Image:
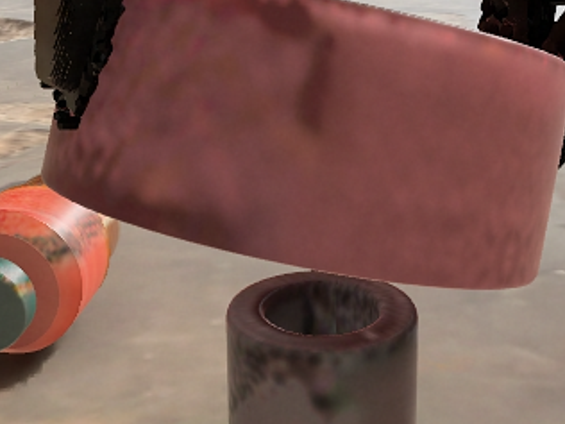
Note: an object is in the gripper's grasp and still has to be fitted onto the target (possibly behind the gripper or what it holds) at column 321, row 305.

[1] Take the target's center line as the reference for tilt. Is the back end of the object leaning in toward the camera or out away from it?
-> away
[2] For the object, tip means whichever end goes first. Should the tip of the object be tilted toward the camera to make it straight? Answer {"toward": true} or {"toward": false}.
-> {"toward": false}
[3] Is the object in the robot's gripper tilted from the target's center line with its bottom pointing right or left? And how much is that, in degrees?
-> left, 12°
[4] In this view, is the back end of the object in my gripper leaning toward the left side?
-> No
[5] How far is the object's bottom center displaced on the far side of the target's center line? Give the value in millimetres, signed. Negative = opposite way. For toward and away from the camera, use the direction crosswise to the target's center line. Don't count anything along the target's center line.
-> +0.4
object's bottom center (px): (287, 221)
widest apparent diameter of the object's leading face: 507 px
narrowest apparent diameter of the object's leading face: 70 px
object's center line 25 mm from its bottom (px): (322, 50)
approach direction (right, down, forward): [0.01, 0.99, 0.17]
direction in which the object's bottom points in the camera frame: [-0.20, 0.98, -0.05]
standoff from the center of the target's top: 12.6 mm
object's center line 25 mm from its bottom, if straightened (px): (286, 49)
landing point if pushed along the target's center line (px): (288, 304)
